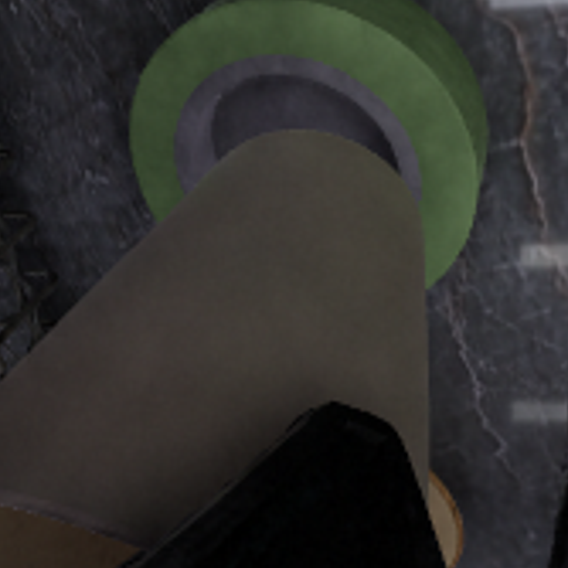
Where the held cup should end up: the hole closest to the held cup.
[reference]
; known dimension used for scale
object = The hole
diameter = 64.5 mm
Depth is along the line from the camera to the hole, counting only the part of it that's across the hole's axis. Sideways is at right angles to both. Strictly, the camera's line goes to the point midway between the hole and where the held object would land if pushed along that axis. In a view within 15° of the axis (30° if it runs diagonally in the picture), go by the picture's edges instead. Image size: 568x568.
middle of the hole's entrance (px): x=291, y=176
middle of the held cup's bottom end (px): x=311, y=225
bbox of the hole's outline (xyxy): [190, 74, 400, 266]
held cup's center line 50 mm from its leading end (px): x=263, y=348
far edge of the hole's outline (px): x=250, y=248
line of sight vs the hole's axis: 35 deg
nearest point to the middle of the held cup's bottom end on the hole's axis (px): x=271, y=208
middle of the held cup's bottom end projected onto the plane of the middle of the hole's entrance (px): x=329, y=192
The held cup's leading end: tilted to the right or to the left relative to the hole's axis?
left
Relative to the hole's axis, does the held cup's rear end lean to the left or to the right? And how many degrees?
right, 4 deg
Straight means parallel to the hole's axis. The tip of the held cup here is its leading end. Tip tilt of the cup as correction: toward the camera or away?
As correction, the tip should be tilted 2° toward the camera.
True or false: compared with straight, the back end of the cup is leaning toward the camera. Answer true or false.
true
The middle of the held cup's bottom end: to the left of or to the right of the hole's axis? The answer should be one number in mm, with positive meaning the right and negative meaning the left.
11.8
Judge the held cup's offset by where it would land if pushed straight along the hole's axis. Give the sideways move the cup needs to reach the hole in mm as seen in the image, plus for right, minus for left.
-11.8 mm
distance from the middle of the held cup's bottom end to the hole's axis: 12.0 mm
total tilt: 5 deg
